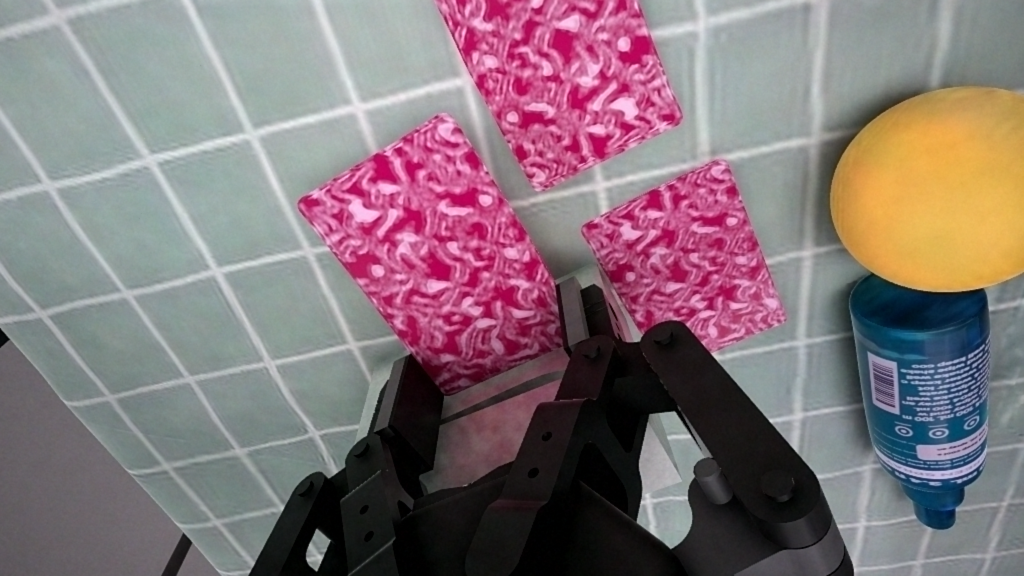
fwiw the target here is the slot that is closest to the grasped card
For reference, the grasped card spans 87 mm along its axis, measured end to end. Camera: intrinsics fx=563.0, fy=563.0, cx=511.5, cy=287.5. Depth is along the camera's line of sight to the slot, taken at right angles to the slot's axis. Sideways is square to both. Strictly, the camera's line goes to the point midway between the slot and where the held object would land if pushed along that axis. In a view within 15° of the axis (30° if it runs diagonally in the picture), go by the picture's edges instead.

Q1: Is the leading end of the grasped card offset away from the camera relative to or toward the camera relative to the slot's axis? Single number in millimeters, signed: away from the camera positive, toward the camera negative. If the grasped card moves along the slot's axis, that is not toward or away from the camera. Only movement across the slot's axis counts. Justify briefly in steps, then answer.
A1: Leading end at [514, 368], slot at [486, 402]
Gap along the axis ≈ 0.3 mm
Pushed straight in, it lands at [515, 368]
Its miss has a component of 8.9 px away from the camera
Scale that way ≈ 1.73 px/mm
Offset = 8.9 / 1.73 = 5.1 mm
Answer: 5.1
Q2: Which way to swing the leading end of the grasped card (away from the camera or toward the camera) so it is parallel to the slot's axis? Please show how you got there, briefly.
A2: If it were straight, the grasped card would be seen about 54° from end-on
It's seen about 57° from end-on
Its rear end leans 57 - 54 = 3° away from the camera, so its leading end points toward the camera
Answer: away
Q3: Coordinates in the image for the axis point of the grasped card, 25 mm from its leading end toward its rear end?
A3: [478, 316]
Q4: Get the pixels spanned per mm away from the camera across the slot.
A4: 1.8
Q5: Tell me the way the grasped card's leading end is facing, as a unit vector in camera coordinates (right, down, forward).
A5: [0.48, 0.76, 0.43]
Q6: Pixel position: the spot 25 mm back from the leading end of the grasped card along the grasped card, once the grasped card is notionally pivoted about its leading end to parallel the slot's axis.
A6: [479, 318]
